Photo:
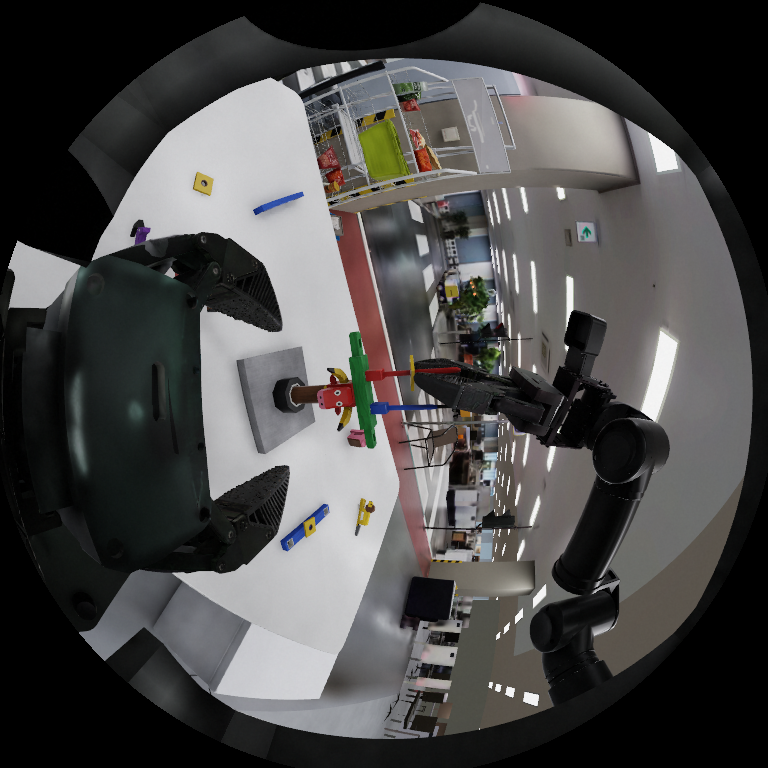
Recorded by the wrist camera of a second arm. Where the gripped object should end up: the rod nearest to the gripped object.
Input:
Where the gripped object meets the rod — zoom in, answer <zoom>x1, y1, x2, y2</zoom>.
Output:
<zoom>350, 340, 450, 440</zoom>
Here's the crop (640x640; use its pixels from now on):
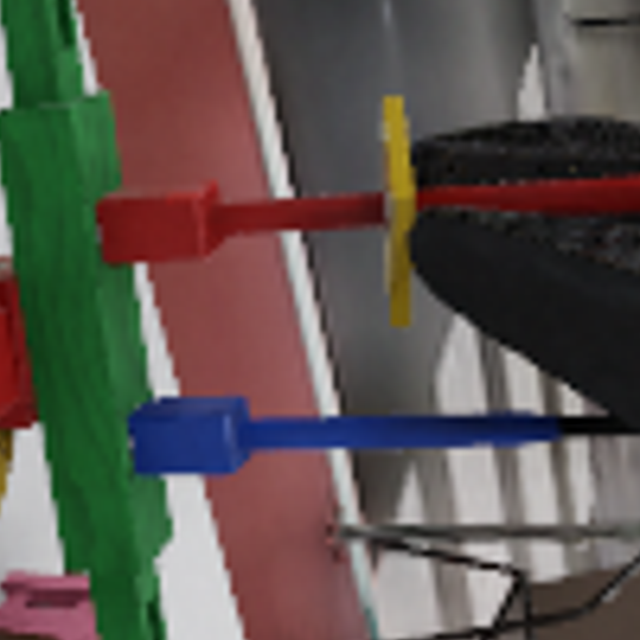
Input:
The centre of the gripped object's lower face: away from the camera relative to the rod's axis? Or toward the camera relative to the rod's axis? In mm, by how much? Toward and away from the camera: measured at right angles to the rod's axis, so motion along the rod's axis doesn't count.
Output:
Unclear from this view: probably between 11.0 mm toward and 3.0 mm away. A closer look or another angle would help.
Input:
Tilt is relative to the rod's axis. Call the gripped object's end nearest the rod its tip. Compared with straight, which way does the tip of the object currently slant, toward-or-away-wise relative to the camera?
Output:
Toward the camera
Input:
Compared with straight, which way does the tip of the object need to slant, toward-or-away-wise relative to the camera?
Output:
Away from the camera
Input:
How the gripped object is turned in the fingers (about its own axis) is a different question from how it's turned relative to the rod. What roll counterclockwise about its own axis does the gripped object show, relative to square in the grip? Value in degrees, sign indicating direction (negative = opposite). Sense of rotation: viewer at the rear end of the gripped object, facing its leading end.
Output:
19
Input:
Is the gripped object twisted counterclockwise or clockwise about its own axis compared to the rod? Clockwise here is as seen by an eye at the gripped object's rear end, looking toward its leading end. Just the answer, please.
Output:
Counterclockwise
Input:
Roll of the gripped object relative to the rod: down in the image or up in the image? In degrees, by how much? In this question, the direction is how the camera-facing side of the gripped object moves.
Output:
Down, 27°
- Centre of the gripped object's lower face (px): (386, 212)
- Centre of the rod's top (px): (213, 220)
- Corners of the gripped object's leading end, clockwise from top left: (382, 97), (392, 198), (390, 328), (381, 223)
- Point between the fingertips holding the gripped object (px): (391, 207)
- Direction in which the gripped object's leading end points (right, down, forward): [-1.00, 0.03, 0.04]
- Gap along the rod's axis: 32.0 mm
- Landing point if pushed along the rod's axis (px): (210, 223)
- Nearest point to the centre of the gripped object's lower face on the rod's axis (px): (388, 209)
